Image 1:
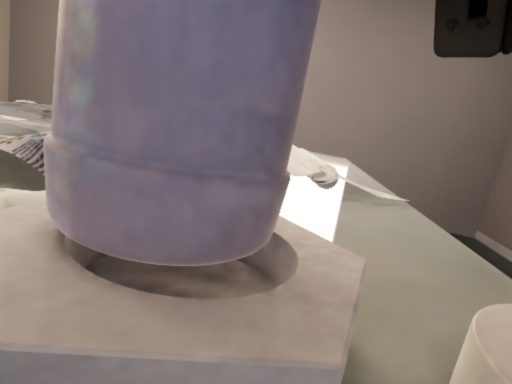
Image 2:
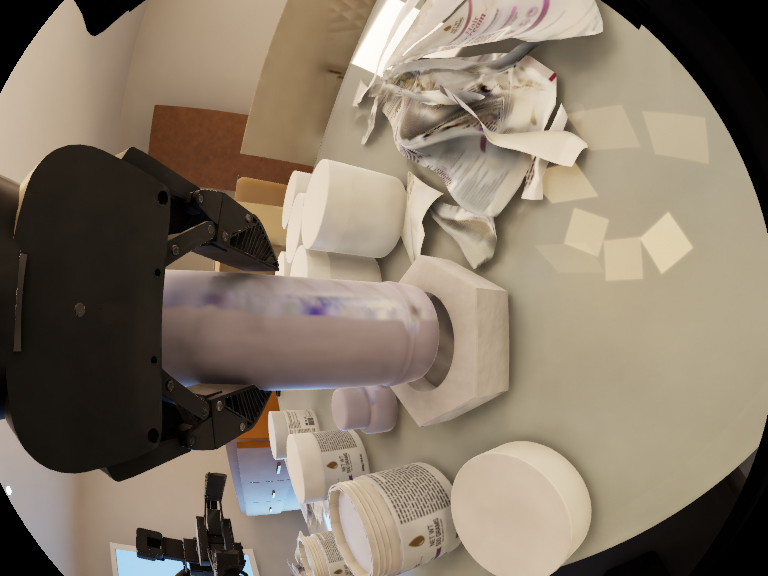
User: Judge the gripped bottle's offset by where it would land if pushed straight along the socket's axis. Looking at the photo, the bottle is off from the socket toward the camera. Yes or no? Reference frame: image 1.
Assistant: No
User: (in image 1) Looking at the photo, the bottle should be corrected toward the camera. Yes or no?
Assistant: Yes
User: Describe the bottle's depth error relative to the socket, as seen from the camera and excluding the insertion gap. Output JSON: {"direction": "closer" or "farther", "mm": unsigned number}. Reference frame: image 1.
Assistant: {"direction": "farther", "mm": 3}
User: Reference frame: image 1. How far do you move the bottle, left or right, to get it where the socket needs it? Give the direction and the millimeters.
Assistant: 8 mm right
